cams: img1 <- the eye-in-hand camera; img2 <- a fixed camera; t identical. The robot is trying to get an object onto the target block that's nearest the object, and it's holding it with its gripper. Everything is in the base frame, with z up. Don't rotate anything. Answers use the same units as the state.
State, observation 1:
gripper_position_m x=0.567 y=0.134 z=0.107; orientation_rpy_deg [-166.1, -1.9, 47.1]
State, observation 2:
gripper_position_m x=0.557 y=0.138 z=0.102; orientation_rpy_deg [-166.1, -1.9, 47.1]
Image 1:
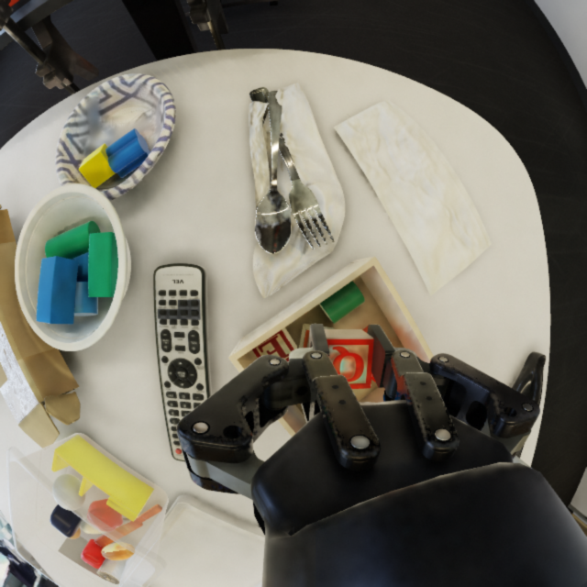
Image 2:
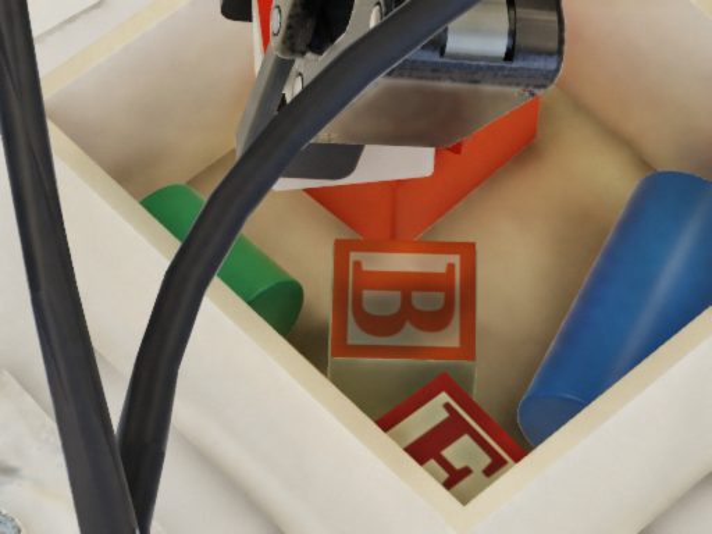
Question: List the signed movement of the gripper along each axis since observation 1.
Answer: x=-0.010 y=0.004 z=-0.005
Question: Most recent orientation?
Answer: [-166.1, -1.9, 47.1]
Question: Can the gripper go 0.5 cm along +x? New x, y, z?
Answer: x=0.562 y=0.138 z=0.102
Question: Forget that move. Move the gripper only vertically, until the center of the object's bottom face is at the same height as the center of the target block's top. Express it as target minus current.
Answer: x=0.000 y=0.000 z=-0.054
